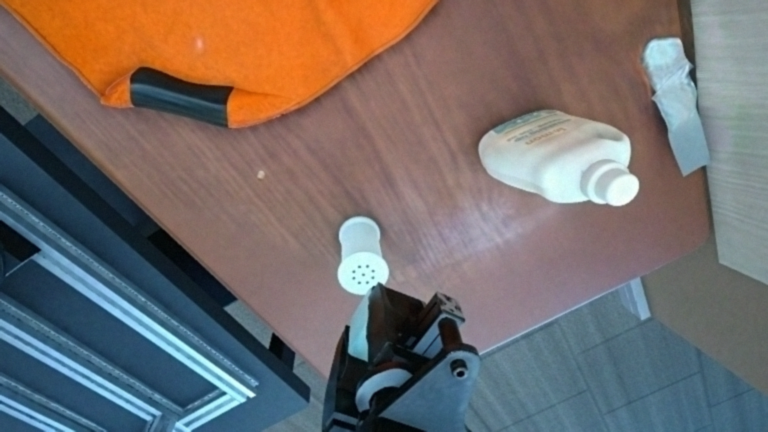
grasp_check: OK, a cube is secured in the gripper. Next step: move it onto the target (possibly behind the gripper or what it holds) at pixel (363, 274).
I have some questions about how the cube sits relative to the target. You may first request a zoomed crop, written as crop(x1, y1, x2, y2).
crop(300, 230, 430, 360)
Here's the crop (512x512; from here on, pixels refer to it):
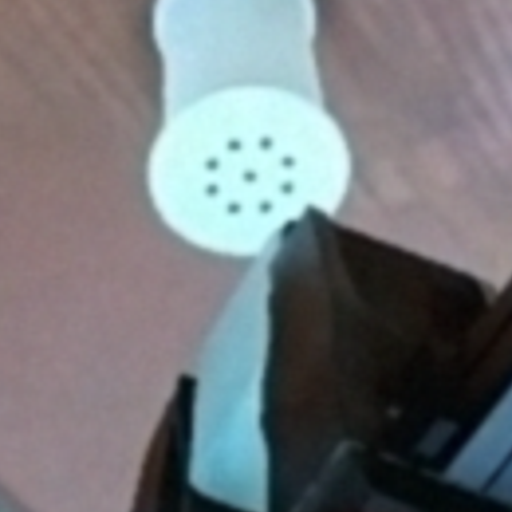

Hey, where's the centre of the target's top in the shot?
(250, 176)

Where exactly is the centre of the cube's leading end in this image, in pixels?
(319, 318)

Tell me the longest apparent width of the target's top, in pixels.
203 px

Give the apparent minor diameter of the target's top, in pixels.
167 px

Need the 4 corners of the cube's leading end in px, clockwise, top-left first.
(276, 216), (446, 283), (358, 413), (194, 352)

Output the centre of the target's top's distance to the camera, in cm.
20.1 cm

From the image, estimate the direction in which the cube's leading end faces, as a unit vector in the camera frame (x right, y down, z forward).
[-0.03, -0.43, 0.90]

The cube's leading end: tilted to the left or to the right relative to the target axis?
right

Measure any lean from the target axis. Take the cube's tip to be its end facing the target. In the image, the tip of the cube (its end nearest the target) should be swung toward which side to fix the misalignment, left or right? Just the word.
left

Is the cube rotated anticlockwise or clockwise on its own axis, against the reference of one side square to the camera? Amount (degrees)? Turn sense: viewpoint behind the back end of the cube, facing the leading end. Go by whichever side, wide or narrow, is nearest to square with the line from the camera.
clockwise, 28.4°

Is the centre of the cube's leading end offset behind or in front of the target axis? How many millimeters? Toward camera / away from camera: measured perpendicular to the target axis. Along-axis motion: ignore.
behind, 7 mm

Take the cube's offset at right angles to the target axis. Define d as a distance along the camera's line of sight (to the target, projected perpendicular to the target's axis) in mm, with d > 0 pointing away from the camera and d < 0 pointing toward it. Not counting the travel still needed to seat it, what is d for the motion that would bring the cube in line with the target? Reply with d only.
-7

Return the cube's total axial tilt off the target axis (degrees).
4.6°
